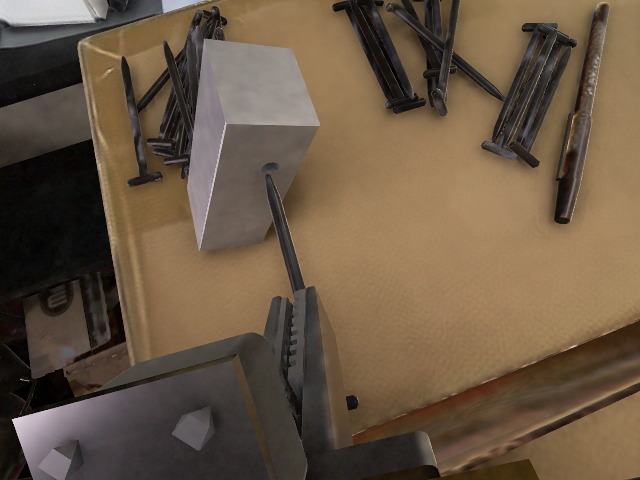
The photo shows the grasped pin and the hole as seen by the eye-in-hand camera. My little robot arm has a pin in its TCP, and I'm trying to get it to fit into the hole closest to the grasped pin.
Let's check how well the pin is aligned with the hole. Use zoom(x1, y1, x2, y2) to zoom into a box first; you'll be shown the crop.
zoom(220, 140, 320, 240)
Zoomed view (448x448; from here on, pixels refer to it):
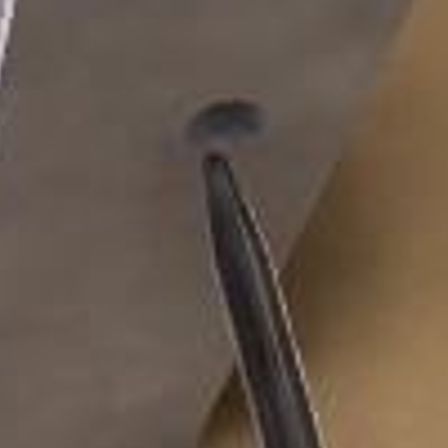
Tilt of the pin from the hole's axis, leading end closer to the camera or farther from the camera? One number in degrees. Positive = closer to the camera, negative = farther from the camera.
16
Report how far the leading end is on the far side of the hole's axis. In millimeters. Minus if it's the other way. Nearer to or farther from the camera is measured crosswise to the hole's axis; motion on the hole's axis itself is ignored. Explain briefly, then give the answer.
Leading end at [211, 153], hole at [226, 126]
Gap along the axis ≈ 1.3 mm
Pushed straight in, it lands at [208, 141]
Its miss has a component of 9.5 px farther from the camera
Scale that way ≈ 6.81 px/mm
Offset = 9.5 / 6.81 = 1.4 mm
=> 1.4
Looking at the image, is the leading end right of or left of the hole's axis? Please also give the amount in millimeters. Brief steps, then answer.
Leading end at [211, 153], hole at [226, 126]
Gap along the axis ≈ 1.3 mm
Pushed straight in, it lands at [208, 141]
Its miss has a component of 21.8 px left
Scale that way ≈ 12.04 px/mm
Offset = 21.8 / 12.04 = 1.8 mm
=> 1.8 mm left
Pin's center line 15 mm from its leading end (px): [258, 324]
